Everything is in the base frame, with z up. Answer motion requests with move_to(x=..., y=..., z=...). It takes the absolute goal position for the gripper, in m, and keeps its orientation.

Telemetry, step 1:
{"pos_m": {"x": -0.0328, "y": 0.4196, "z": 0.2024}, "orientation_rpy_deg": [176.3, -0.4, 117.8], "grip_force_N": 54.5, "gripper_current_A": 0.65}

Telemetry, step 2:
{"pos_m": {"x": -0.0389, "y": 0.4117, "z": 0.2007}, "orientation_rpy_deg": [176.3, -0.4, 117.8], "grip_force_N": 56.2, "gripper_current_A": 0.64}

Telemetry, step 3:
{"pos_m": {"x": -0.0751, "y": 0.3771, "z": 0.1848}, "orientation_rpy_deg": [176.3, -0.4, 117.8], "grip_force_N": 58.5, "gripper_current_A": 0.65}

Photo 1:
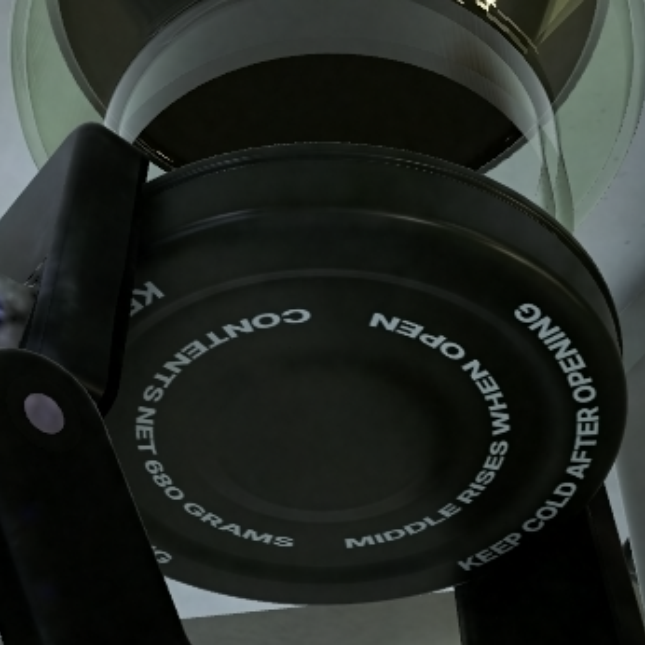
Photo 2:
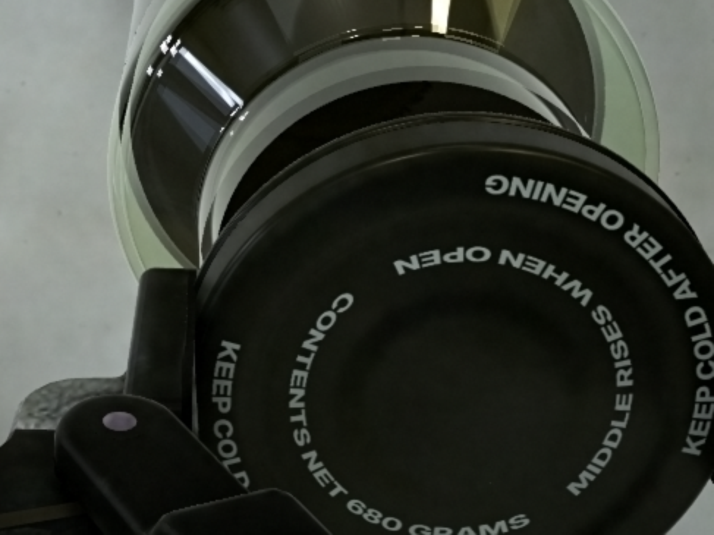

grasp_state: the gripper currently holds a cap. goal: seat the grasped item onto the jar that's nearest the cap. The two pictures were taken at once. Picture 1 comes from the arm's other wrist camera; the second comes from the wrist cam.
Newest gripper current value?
0.65 A

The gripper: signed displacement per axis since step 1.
{"x": -0.0423, "y": -0.0425, "z": -0.0176}

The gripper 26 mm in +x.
move_to(x=-0.0491, y=0.3771, z=0.1848)
